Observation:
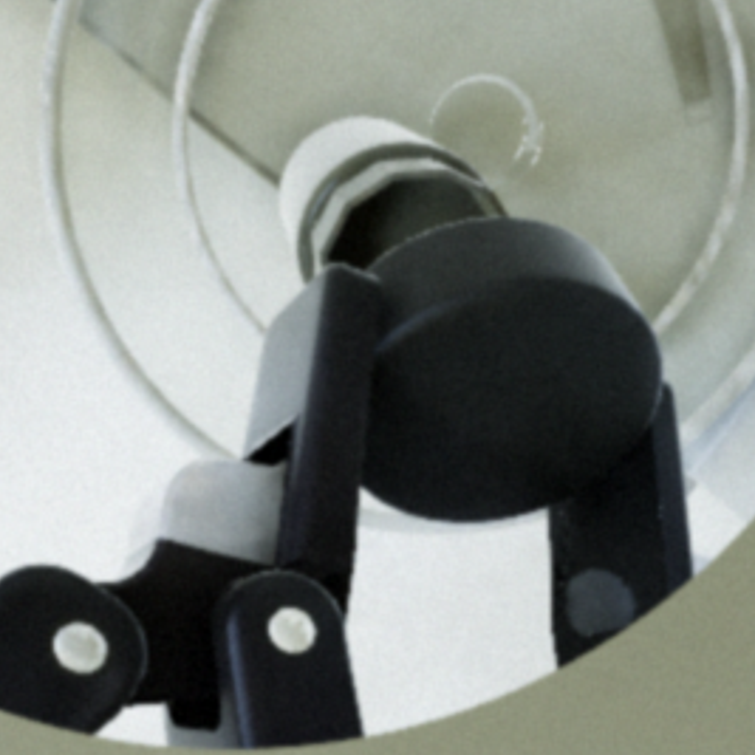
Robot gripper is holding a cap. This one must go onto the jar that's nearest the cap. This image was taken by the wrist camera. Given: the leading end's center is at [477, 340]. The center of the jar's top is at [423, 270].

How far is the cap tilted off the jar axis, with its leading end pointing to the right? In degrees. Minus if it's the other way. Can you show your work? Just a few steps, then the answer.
Leading end at [477, 340]
10 mm back along its center line: [494, 387]
If it were straight, that would be at [499, 366]
The difference has a component of 3.4 px to the left
At about 7.38 px/mm, that's 3.4 / 7.38 = 0.5 mm
Its tail end leans asin(0.5 / 10) = 3° that way, so its leading end points to the right
Final answer: 3

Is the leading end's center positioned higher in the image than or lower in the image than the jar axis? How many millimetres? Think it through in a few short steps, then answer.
Leading end at [477, 340], jar at [423, 270]
Gap along the axis ≈ 33.0 mm
Pushed straight on, it lands at [423, 277]
Its miss has a component of 7.3 px toward the bottom of the picture
Scale that way ≈ 5.37 px/mm
Offset = 7.3 / 5.37 = 1.4 mm
Final answer: 1.4 mm lower

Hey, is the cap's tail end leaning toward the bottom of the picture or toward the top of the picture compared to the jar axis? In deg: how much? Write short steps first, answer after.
Leading end at [477, 340]
10 mm back along its center line: [494, 387]
If it were straight, that would be at [499, 366]
The difference has a component of 21.7 px toward the bottom of the picture
At about 6.88 px/mm, that's 21.7 / 6.88 = 3.2 mm
Its tail end leans asin(3.2 / 10) = 19° that way, so its leading end points toward the top of the picture
Final answer: 19° down
